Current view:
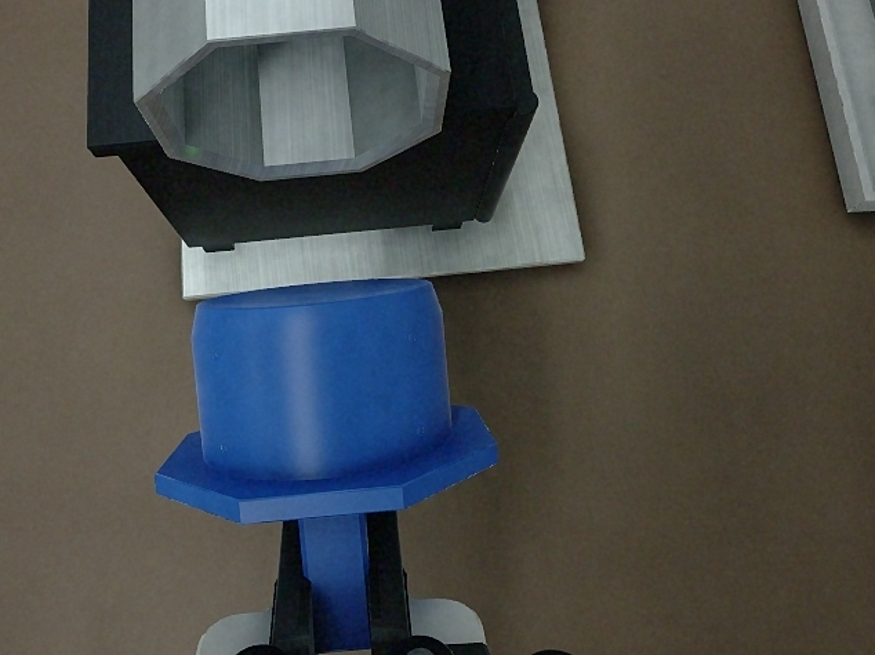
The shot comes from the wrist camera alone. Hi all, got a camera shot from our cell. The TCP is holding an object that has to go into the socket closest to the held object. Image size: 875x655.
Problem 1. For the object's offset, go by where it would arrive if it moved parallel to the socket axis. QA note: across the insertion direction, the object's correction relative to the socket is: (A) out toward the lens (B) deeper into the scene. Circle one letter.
A

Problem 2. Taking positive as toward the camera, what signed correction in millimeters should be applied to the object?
+8.8 mm

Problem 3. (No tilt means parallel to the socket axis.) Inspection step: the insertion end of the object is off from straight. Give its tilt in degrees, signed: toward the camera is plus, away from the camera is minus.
20°

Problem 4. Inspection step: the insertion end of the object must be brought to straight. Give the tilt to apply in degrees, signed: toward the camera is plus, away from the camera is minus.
-20°
